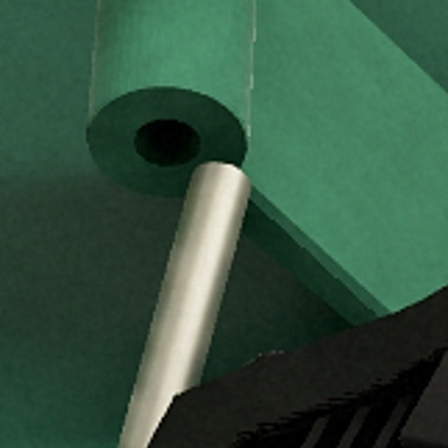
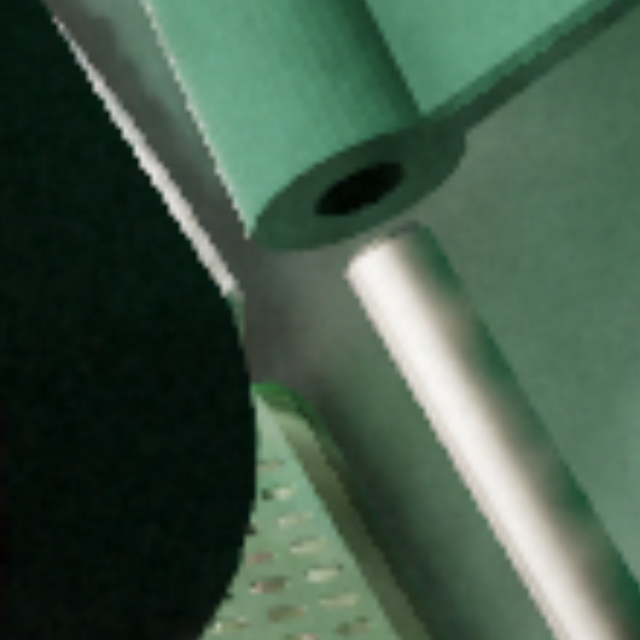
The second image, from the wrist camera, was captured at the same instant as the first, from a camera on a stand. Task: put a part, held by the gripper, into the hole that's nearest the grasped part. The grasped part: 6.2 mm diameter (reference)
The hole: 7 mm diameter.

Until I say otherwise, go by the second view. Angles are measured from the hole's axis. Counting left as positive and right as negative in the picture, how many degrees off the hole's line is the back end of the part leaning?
-3.6°

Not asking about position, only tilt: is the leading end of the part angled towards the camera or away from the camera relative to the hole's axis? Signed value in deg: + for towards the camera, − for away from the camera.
10.7

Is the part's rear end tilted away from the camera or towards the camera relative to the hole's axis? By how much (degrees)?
away, 10.7 deg
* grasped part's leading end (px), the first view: (222, 177)
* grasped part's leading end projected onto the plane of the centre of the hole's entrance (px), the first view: (225, 133)
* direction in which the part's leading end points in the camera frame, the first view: [0.25, -0.76, 0.60]
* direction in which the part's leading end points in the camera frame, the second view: [-0.51, -0.84, 0.16]
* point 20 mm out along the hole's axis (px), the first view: (157, 286)

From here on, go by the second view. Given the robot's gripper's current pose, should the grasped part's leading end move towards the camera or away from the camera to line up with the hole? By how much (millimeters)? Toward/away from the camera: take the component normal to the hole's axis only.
away, 6.1 mm

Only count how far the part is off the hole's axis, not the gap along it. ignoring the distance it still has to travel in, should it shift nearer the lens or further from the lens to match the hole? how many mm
further from the lens, 6.1 mm
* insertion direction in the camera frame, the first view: [0.09, -0.70, 0.71]
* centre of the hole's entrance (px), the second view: (360, 190)
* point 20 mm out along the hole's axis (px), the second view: (487, 446)
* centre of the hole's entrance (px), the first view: (167, 142)
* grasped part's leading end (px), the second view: (383, 242)
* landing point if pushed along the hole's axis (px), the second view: (343, 161)
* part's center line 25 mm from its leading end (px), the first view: (169, 373)
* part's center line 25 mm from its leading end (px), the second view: (578, 578)

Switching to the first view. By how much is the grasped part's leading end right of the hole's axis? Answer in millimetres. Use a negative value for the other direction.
5.8

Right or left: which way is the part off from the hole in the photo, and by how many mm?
Right, 5.8 mm
